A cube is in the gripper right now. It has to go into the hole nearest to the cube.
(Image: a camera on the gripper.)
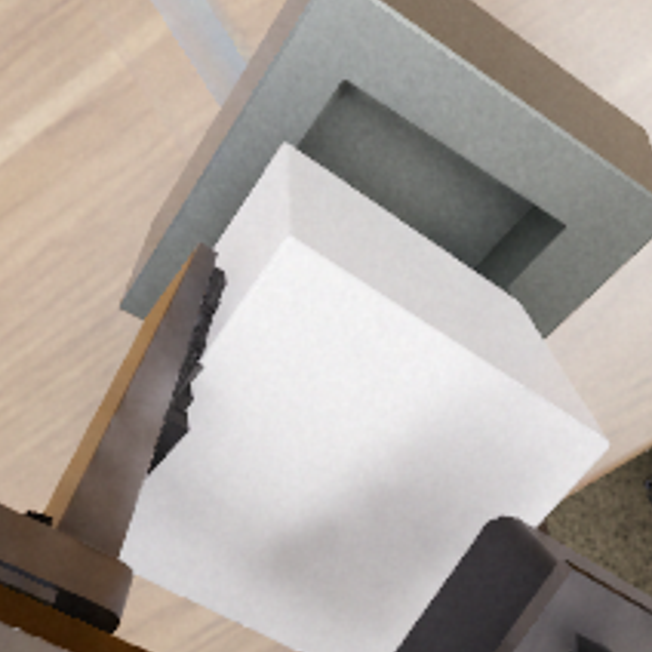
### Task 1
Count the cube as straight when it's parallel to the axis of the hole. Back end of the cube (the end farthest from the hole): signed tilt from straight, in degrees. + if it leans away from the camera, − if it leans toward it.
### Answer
-16°
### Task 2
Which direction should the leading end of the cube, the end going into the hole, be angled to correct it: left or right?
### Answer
right
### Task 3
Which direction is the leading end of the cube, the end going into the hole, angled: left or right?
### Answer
left
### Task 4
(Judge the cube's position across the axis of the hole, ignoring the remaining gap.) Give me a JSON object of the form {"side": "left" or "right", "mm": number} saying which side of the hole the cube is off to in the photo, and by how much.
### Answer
{"side": "left", "mm": 12.1}
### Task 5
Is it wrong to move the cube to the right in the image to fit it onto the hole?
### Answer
No
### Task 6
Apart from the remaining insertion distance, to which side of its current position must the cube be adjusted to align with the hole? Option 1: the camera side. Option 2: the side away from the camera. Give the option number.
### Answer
1
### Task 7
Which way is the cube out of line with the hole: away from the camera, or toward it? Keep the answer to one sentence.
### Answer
It is out of line away from the camera.
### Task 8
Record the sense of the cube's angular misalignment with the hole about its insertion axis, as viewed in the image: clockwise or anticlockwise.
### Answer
clockwise
